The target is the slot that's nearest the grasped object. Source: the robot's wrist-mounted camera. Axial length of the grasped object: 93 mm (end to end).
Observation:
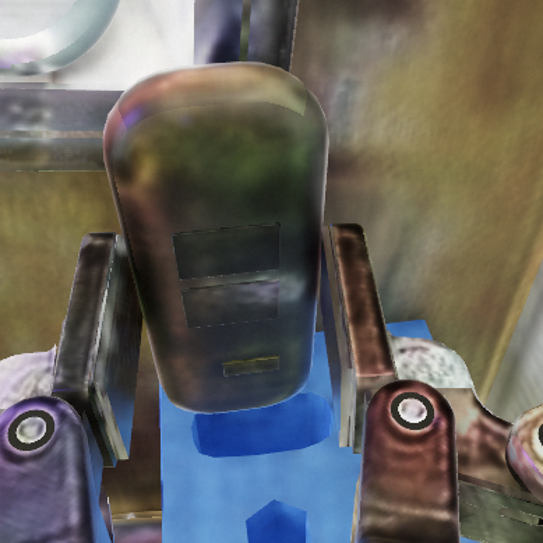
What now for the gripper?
Swing the grasped object's tail end 6° away from the camera, pivoting on its leading end. Shift the grasped object 5.8 mm right and 7.3 mm away from the camera. Then push it straight in.
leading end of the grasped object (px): (238, 395)
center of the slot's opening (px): (263, 425)
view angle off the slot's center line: 33°
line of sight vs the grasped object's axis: 29°
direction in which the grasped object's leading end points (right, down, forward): [-0.01, 0.66, 0.75]
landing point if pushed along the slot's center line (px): (243, 450)
